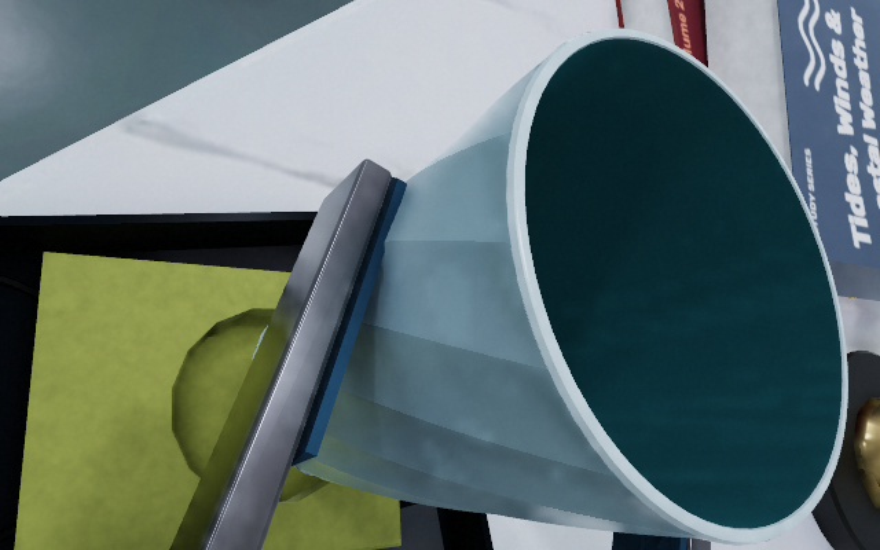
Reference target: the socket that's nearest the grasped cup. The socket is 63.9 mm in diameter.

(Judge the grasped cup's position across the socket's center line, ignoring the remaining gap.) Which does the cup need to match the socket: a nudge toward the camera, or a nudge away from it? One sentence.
It needs a nudge toward the camera.
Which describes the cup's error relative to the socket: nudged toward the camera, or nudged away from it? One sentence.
It's nudged away from the camera.
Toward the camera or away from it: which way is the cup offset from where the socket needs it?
Away
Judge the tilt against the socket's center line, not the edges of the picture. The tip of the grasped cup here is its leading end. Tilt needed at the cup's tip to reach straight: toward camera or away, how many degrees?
Away, 6°
